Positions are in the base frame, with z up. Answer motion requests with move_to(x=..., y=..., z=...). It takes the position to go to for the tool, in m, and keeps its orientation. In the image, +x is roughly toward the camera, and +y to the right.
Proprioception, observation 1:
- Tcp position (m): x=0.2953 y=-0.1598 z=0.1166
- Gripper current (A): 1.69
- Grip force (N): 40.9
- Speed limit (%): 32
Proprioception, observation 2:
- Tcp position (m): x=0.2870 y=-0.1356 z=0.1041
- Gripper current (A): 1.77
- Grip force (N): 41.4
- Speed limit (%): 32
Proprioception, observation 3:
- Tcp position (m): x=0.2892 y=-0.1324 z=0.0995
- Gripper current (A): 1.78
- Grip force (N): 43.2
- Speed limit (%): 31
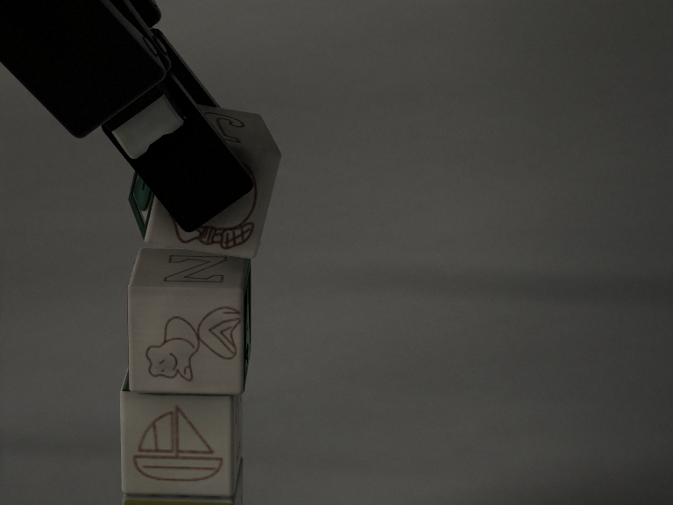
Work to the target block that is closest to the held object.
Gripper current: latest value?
1.78 A

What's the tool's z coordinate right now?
0.0995
